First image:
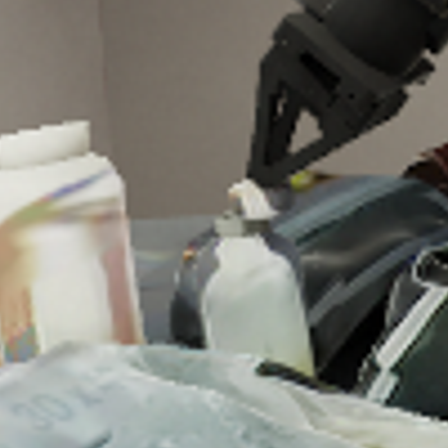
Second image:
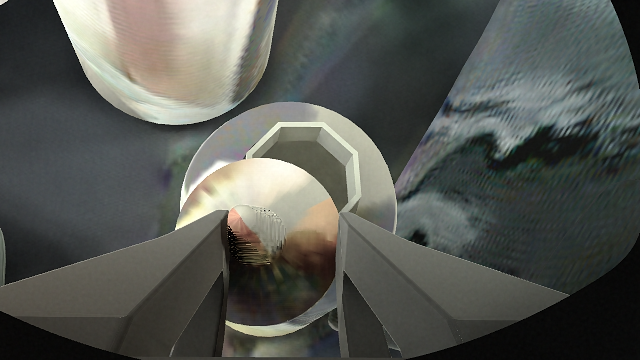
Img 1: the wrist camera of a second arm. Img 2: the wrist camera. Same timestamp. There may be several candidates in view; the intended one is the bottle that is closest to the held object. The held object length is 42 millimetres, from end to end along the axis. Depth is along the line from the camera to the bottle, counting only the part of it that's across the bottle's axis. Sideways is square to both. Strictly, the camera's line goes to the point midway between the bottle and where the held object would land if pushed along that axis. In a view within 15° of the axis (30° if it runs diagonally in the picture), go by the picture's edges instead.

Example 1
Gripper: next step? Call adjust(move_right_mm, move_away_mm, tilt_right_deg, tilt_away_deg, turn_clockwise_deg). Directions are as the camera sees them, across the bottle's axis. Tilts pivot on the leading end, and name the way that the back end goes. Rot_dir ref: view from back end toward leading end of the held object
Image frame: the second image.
adjust(2.2, 22.6, 8, 7, 0)
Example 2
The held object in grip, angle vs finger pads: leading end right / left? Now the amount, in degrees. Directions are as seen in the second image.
right, 5°
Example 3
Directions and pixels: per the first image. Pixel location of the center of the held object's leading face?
[263, 208]
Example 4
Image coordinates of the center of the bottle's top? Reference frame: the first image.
[241, 214]
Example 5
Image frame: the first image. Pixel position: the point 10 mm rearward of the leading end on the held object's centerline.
[261, 192]
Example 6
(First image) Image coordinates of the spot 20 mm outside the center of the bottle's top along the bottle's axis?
[238, 181]
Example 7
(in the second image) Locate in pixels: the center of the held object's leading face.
[264, 246]
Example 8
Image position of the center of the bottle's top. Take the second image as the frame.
[304, 174]
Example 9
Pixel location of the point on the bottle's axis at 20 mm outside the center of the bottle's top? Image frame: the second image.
[316, 148]
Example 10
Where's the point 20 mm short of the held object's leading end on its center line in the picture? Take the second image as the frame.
[254, 234]
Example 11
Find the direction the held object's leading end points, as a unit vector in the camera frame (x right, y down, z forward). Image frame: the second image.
[0.01, 0.23, 0.97]
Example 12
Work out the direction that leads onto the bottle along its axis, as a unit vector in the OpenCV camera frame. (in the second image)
[-0.16, 0.29, 0.94]
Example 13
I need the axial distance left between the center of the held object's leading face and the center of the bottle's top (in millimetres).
4.8 mm
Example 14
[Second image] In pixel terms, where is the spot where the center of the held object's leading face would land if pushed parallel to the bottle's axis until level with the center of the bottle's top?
[262, 250]
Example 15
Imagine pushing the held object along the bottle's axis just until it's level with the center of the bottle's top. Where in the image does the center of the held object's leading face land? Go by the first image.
[264, 216]
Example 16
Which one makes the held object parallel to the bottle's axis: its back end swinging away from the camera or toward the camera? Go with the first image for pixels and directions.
away
